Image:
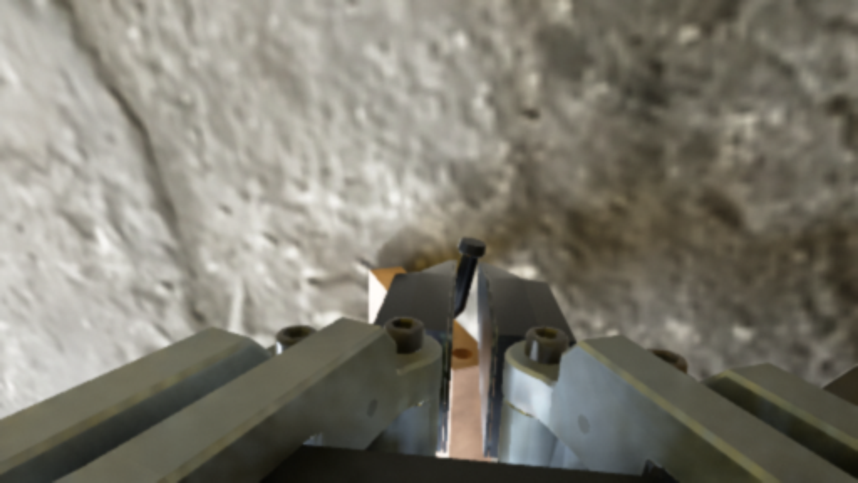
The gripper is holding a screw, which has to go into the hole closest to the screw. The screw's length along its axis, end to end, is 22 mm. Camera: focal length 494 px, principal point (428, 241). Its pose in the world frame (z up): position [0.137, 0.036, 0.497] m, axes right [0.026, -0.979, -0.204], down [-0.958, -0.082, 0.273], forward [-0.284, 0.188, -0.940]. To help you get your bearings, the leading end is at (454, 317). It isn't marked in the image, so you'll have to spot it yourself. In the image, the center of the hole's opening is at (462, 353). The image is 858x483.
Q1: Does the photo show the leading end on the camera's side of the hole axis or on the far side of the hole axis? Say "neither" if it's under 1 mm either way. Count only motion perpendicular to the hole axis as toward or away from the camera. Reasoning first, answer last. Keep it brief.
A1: Leading end at (454, 317), hole at (462, 353)
Gap along the axis ≈ 4.9 mm
Pushed straight in, it lands at (453, 334)
Its miss has a component of 18.7 px away from the camera
Scale that way ≈ 1.83 px/mm
Offset = 18.7 / 1.83 = 10.2 mm
Answer: far side
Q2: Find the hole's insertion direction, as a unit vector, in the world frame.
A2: [-1.00, 0.00, 0.00]
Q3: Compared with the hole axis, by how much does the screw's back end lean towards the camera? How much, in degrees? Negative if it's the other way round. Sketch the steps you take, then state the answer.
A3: Leading end at (454, 317)
20 mm back along its center line: (471, 249)
If it were straight, that would be at (457, 247)
The difference has a component of 0.1 px towards the camera
At about 1.14 px/mm, that's 0.1 / 1.14 = 0.1 mm
Its back end leans asin(0.1 / 20) = 0° that way
Answer: 0
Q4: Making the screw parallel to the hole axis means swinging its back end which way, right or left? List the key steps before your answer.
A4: Leading end at (454, 317)
20 mm back along its center line: (471, 249)
If it were straight, that would be at (457, 247)
The difference has a component of 14.7 px right
At about 3.89 px/mm, that's 14.7 / 3.89 = 3.8 mm
Its back end leans asin(3.8 / 20) = 11° that way, so its leading end points left
Answer: left
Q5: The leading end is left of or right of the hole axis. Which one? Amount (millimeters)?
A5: left, 2.6 mm
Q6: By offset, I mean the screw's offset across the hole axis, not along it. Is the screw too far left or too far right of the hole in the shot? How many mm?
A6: Left, 2.6 mm
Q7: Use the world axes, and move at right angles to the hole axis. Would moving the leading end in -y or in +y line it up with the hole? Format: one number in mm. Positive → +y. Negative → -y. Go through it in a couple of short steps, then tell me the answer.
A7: Move right ≈ 2.6 mm, along [0.00, -0.99, -0.13]
Move away from the camera ≈ -10.2 mm, along [0.00, 0.13, -0.99]
y: 2.6 × -0.99 + -10.2 × 0.13 = -3.9 mm
Answer: -3.9
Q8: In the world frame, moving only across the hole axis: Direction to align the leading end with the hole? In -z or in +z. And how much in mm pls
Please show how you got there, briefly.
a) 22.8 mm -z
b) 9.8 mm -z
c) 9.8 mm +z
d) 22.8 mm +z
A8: Move right ≈ 2.6 mm, along [0.00, -0.99, -0.13]
Move away from the camera ≈ -10.2 mm, along [0.00, 0.13, -0.99]
z: 2.6 × -0.13 + -10.2 × -0.99 = 9.8 mm
Answer: c
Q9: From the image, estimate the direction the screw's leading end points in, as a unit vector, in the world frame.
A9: [-0.98, 0.19, 0.02]
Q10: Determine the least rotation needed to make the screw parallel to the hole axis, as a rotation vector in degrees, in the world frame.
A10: [0, -1, 11]
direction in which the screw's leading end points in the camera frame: [-0.21, 0.93, 0.30]
